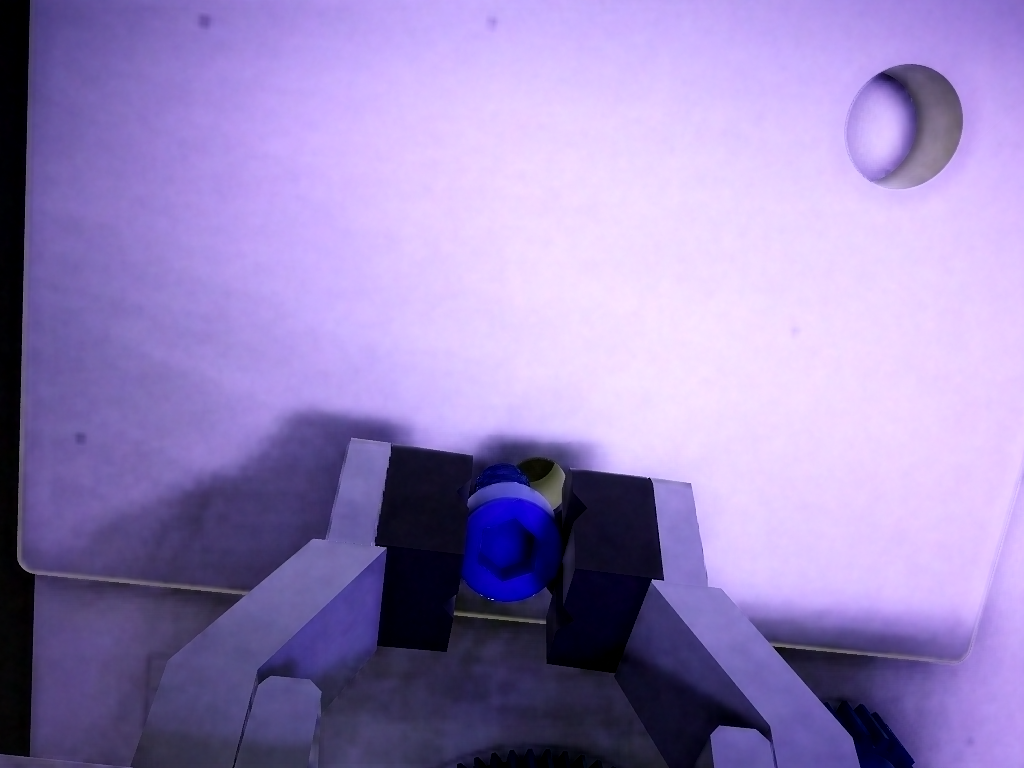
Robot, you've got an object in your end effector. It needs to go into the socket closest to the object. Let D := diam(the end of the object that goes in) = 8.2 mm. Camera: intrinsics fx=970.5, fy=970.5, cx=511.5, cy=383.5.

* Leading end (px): (502, 490)
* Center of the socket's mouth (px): (536, 486)
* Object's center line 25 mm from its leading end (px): (509, 540)
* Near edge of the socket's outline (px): (530, 458)
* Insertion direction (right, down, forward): [-0.07, -0.25, 0.96]
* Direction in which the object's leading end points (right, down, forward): [-0.04, -0.13, 0.99]
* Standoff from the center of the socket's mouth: 3.3 mm
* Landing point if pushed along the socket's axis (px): (501, 482)
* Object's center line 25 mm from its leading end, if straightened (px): (515, 564)
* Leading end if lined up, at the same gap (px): (539, 494)
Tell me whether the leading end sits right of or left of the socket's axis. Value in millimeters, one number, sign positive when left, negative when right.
5.1
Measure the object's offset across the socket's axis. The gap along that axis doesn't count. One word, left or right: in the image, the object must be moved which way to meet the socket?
right
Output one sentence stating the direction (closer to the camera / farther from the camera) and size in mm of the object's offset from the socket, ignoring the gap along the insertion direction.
The object is 1.9 mm closer to the camera.
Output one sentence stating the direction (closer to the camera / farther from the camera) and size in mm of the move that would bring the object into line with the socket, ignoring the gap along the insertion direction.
Move it 1.9 mm farther from the camera.
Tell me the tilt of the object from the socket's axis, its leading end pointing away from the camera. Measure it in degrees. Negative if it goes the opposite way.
7
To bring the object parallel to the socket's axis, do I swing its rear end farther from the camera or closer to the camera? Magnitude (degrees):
Farther, 7°
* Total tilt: 7°
